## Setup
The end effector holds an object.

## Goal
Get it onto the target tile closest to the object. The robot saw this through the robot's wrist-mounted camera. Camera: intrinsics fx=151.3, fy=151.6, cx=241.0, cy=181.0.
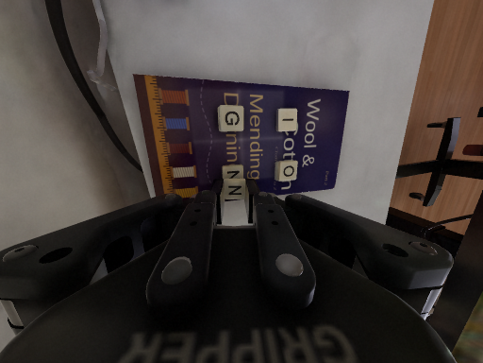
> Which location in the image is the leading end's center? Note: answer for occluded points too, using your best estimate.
(234, 188)
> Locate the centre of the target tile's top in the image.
(233, 176)
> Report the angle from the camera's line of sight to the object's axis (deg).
29°
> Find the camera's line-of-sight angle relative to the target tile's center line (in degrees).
18°
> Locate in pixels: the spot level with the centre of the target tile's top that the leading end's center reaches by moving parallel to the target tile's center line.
(233, 186)
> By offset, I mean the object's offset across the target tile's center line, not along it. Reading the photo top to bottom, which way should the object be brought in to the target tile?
Toward the top
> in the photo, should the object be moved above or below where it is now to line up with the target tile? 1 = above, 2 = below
1
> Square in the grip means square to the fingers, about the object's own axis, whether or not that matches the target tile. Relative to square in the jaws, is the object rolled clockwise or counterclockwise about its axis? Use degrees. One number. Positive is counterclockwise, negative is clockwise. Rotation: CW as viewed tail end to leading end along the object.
1
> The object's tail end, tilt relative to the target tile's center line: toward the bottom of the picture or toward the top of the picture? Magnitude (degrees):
Hard to tell from this view: probably between 4° down and 40° down. I'd look again from closer, or from another side.
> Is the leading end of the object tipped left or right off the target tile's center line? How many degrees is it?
Unclear from this view: somewhere between 3° right and 39° right. A closer look or another angle would help.
